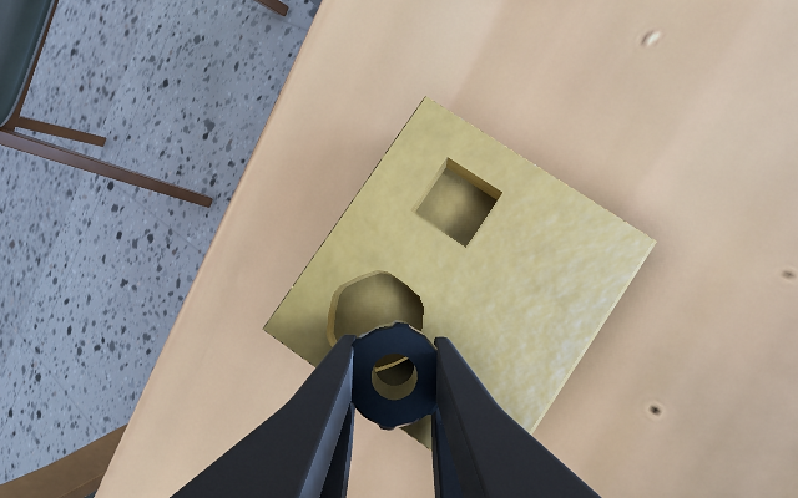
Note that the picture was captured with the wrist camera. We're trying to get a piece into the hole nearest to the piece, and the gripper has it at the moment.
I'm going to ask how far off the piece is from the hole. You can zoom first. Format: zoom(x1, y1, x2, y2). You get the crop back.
zoom(140, 128, 510, 498)
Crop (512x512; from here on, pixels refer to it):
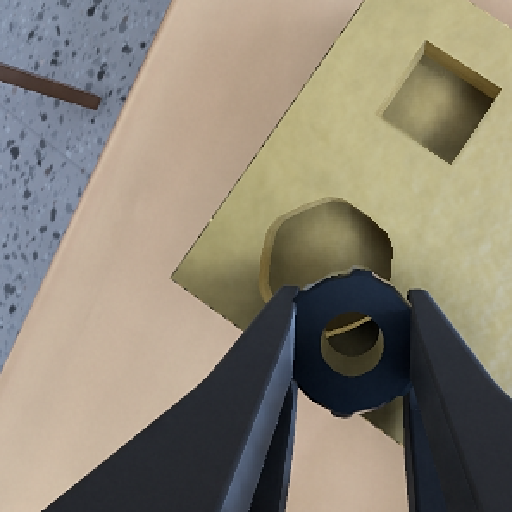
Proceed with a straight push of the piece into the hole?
Not yet. Swing the piece's back end 4° to the left, pivoting on its leading end. Shift the piece 4.9 mm to the left and 10.3 mm toward the top of the picture. Then guide it straight in.
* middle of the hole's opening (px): x=325, y=266
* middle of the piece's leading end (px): x=352, y=328
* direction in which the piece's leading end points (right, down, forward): [-0.01, 0.08, 1.00]
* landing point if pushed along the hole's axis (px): x=353, y=327
